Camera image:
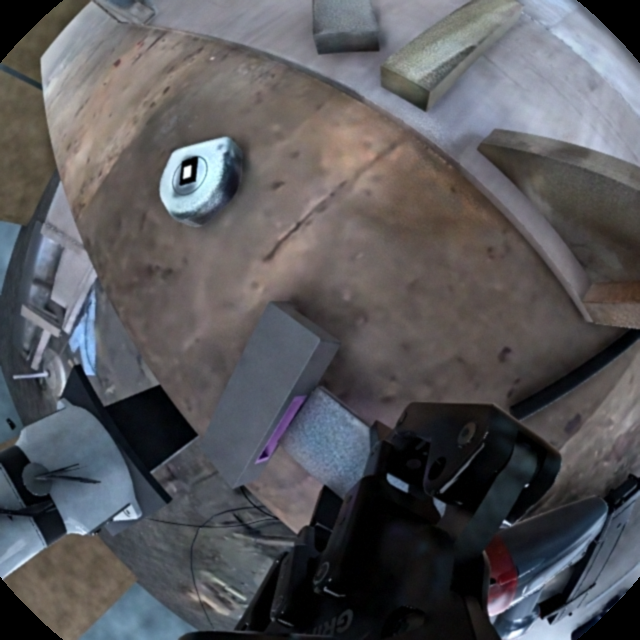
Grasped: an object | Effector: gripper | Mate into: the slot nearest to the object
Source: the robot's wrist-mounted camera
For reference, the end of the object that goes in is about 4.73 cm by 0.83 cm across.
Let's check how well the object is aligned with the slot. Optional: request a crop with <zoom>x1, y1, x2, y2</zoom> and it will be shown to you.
<zoom>230, 350, 400, 520</zoom>
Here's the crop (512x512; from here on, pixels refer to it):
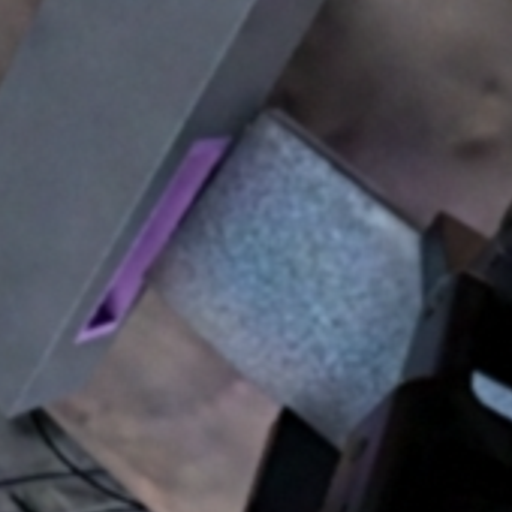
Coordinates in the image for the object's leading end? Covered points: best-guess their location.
(206,194)
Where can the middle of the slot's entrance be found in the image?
(149,246)
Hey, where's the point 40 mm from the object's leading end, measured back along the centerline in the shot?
(350,319)
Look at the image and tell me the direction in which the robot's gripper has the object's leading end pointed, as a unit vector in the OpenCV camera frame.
[-0.72, -0.49, 0.49]
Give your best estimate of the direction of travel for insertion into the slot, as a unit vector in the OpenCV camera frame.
[-0.71, -0.49, 0.51]
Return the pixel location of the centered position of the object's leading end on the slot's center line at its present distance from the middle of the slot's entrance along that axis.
(150,247)
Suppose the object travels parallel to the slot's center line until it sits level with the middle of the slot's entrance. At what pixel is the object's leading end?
(205,193)
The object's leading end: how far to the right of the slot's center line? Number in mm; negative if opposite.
+16.1
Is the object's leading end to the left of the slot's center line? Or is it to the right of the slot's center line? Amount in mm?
Right, 16.1 mm
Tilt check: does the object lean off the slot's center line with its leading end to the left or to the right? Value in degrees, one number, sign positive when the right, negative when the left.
-0.3
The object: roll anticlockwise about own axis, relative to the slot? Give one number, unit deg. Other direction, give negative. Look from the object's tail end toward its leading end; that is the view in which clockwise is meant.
-5.2
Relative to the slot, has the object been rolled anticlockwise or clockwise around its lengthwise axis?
Clockwise
